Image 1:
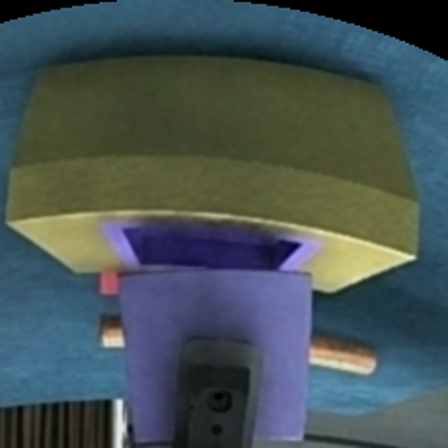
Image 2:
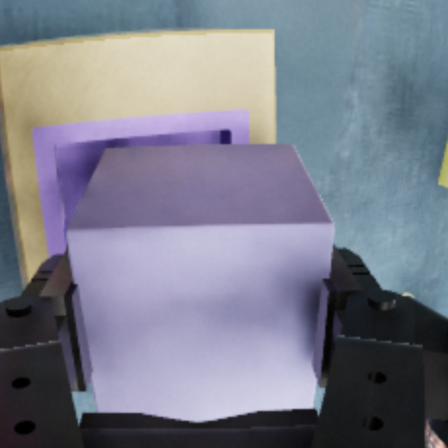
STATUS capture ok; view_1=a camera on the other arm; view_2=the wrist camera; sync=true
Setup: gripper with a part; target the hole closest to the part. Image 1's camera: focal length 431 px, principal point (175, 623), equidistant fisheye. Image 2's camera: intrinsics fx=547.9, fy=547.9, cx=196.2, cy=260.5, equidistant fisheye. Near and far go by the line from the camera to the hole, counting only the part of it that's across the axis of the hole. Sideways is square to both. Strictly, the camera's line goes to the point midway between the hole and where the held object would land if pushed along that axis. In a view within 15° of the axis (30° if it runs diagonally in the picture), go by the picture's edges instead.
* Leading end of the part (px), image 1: (211, 270)
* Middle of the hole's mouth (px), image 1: (209, 252)
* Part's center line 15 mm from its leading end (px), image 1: (212, 314)
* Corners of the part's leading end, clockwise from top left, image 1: (116, 274), (277, 272), (313, 273), (137, 275)
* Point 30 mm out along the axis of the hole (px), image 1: (203, 332)
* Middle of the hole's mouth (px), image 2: (149, 220)
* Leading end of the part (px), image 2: (201, 228)
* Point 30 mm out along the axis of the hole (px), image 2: (164, 258)
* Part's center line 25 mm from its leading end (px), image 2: (202, 274)
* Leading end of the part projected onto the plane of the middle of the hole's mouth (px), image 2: (194, 218)
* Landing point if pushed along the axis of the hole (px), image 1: (213, 242)
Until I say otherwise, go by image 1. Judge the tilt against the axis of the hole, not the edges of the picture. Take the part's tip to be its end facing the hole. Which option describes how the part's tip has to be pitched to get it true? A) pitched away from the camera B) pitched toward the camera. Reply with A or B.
A
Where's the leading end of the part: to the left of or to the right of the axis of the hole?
Right
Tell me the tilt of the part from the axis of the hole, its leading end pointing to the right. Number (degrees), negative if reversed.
-6
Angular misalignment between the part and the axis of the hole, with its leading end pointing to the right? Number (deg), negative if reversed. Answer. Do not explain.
-6
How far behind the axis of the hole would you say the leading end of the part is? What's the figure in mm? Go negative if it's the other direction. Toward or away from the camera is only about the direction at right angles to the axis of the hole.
-13.5
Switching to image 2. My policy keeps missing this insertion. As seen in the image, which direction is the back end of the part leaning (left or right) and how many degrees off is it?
Left, 13 degrees
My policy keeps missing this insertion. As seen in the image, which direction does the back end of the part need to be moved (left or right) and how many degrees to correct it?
Right, 13 degrees
